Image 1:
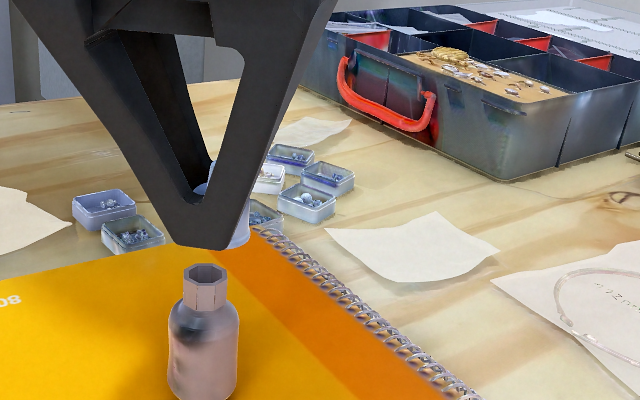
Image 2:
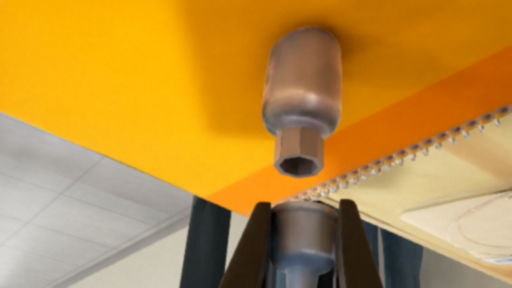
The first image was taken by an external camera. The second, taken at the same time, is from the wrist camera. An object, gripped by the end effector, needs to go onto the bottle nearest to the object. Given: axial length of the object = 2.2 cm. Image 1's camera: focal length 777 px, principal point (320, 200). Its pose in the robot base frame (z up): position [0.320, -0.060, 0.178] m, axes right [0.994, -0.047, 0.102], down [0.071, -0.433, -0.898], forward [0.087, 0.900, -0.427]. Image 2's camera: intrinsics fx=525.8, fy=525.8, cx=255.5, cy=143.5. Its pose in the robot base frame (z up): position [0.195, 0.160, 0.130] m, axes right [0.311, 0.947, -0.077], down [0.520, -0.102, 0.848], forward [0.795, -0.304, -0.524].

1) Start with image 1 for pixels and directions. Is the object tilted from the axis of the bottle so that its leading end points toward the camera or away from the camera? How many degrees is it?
Away, 0.2°
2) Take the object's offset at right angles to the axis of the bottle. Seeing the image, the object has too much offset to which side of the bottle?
The right
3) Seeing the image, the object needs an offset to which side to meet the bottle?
The left
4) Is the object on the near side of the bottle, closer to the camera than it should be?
No
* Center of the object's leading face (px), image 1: (218, 235)
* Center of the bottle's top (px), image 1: (205, 274)
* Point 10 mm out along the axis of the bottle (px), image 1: (207, 242)
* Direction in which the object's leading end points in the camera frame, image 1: [-0.10, 0.90, 0.43]
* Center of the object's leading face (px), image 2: (303, 214)
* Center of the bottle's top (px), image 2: (298, 166)
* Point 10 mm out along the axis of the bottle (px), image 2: (297, 201)
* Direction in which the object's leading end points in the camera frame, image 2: [0.08, -0.85, 0.52]
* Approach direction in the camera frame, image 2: [0.08, -0.85, 0.52]
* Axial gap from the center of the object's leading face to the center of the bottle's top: 12.1 mm
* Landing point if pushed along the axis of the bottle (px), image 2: (304, 172)
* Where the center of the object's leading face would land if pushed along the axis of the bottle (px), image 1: (216, 273)
